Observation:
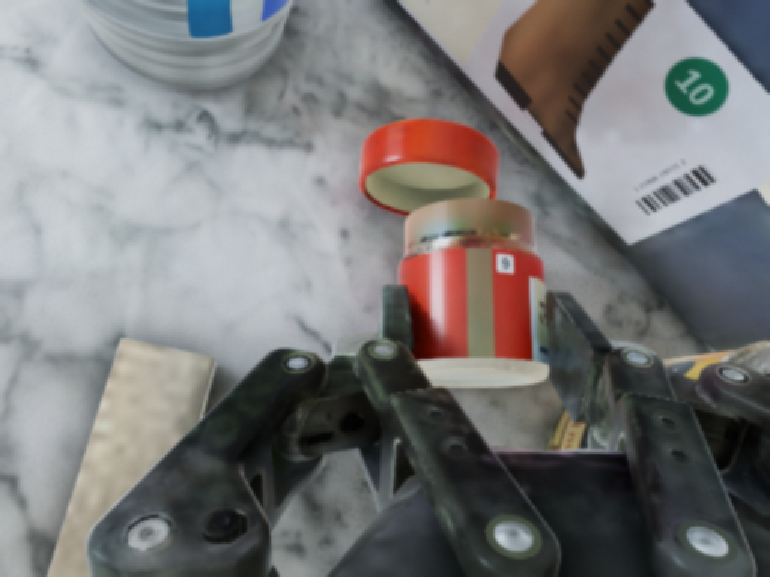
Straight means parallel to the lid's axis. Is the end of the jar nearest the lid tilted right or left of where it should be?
left
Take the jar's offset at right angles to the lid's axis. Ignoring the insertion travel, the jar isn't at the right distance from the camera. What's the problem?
It's too far from the camera.
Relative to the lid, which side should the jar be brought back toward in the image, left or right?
Left
